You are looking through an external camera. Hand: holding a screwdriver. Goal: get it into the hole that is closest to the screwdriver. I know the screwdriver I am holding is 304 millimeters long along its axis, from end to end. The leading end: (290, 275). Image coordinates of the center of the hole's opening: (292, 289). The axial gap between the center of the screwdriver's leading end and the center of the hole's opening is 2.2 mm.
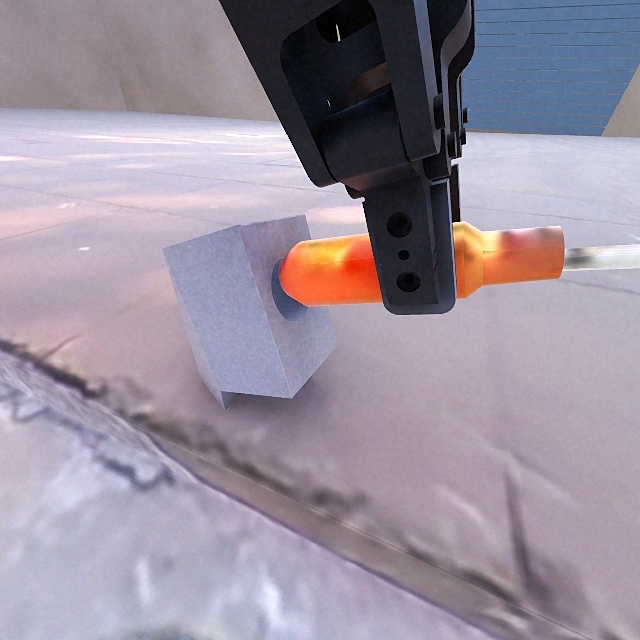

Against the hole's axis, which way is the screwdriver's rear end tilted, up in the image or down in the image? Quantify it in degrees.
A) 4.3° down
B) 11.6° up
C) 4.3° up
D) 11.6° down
A
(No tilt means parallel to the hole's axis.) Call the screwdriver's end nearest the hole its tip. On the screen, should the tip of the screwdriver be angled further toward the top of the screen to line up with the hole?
No
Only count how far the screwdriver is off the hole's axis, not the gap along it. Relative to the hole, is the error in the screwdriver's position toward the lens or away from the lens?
Toward the lens
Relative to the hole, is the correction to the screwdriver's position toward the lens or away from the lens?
Away from the lens
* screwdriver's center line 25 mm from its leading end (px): (339, 272)
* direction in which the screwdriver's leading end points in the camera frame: [-0.87, -0.02, 0.49]
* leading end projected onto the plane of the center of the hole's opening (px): (286, 276)
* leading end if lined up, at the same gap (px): (295, 288)
